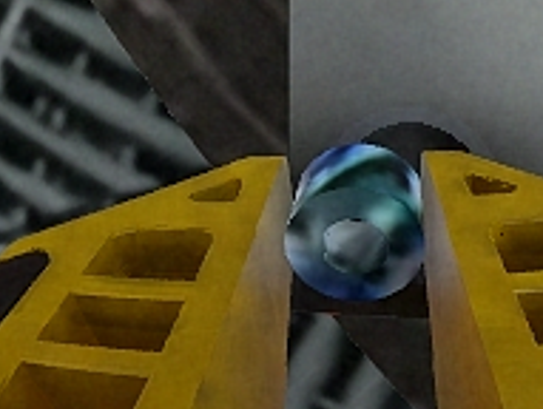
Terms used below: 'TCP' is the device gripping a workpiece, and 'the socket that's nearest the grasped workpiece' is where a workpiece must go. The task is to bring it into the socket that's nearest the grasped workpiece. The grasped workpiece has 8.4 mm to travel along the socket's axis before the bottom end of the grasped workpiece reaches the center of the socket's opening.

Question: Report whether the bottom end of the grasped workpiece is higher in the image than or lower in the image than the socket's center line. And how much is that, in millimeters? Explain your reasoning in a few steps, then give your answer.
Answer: Leading end at (360, 196), socket at (409, 196)
Gap along the axis ≈ 8.4 mm
Pushed straight in, it lands at (369, 185)
Its miss has a component of 10.5 px toward the top of the picture
Scale that way ≈ 6.31 px/mm
Offset = 10.5 / 6.31 = 1.7 mm
Final answer: 1.7 mm higher
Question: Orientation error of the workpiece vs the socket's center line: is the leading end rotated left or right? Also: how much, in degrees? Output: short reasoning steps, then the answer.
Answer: Leading end at (360, 196)
10 mm back along its center line: (356, 234)
If it were straight, that would be at (349, 211)
The difference has a component of 6.5 px right
At about 7.61 px/mm, that's 6.5 / 7.61 = 0.9 mm
Its tail end leans asin(0.9 / 10) = 5° that way, so its leading end points left
Final answer: 5° left
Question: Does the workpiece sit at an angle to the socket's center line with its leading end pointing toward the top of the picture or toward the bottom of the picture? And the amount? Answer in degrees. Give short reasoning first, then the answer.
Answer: Leading end at (360, 196)
10 mm back along its center line: (356, 234)
If it were straight, that would be at (349, 211)
The difference has a component of 24.2 px toward the bottom of the picture
At about 7.34 px/mm, that's 24.2 / 7.34 = 3.3 mm
Its tail end leans asin(3.3 / 10) = 19° that way, so its leading end points toward the top of the picture
Final answer: 19° up
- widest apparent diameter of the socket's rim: 151 px
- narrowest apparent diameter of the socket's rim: 144 px
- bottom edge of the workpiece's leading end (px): (361, 247)
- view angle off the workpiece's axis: 31°
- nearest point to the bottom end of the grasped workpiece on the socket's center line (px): (404, 208)
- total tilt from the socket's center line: 20°
